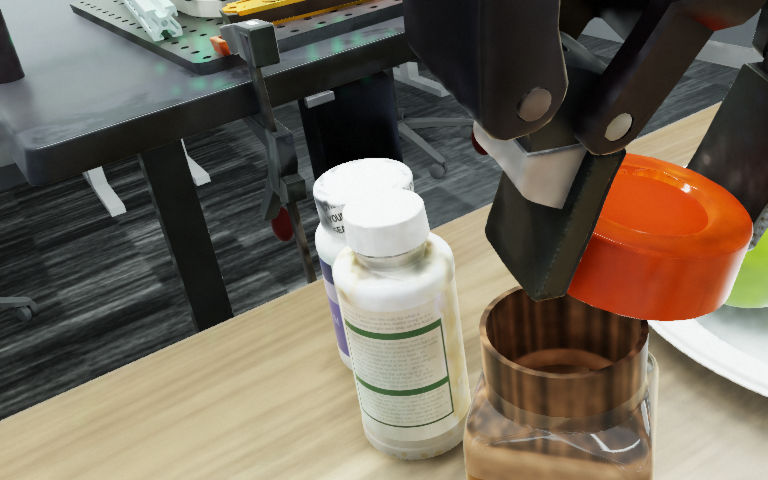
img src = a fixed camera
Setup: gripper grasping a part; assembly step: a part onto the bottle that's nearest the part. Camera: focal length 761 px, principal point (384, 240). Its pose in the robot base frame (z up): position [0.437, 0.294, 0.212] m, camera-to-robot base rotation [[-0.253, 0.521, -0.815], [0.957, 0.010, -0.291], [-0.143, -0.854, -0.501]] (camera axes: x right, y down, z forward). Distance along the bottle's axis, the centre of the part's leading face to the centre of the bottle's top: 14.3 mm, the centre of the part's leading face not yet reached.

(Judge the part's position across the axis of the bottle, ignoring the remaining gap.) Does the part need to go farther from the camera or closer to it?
Closer to the camera, by 5.8 mm.

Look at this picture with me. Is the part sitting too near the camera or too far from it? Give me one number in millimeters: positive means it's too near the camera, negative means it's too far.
-5.8 mm

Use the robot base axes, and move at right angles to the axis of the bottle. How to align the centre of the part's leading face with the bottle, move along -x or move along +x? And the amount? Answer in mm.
+x, 6.3 mm

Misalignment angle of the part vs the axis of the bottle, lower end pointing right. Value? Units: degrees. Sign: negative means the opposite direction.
-14

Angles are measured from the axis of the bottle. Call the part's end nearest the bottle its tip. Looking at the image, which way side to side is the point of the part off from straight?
Left

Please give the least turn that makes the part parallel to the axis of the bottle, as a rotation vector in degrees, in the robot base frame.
[14, 0, 0]

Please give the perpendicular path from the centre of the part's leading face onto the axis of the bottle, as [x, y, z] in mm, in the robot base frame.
[6.3, -13.6, 0.0]

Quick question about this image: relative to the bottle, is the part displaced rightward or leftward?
It's displaced rightward.

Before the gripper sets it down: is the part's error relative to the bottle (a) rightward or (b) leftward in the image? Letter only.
a

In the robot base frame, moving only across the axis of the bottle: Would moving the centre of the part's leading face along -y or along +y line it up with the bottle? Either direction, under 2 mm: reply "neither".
-y
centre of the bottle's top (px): (561, 323)
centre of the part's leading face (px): (624, 257)
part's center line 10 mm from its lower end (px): (637, 218)
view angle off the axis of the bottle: 53°
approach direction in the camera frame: [0.14, 0.85, 0.50]
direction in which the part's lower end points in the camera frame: [-0.09, 0.83, 0.55]
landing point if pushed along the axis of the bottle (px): (623, 309)
